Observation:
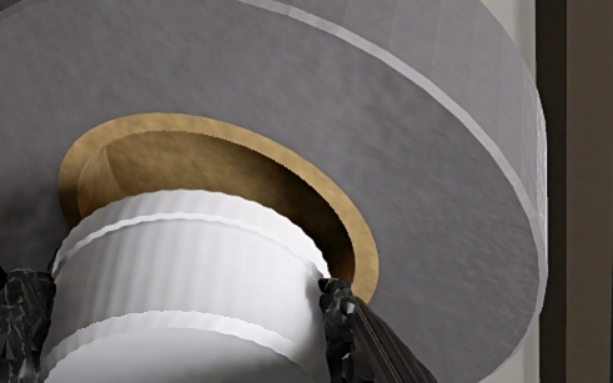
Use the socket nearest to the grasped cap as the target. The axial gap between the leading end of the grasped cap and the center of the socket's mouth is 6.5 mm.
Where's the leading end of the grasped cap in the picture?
[191, 282]
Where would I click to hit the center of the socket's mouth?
[210, 236]
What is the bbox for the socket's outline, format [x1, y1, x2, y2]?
[76, 131, 355, 327]
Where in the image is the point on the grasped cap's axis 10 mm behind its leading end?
[186, 363]
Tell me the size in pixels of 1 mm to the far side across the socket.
5.1
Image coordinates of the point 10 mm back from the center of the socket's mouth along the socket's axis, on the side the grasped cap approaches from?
[183, 308]
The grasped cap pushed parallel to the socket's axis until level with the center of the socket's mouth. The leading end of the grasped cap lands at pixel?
[207, 236]
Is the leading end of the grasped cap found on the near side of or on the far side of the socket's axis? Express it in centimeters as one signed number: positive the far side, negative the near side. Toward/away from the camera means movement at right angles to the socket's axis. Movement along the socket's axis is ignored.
0.02
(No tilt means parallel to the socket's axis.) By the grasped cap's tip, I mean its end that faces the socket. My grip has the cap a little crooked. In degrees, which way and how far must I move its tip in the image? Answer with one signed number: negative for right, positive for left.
-14°
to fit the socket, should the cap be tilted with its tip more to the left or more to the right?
right
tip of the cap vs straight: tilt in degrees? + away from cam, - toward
+6°
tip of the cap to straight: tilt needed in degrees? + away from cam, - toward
-6°
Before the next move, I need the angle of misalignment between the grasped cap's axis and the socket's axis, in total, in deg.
15
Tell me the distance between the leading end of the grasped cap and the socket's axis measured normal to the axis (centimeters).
0.03
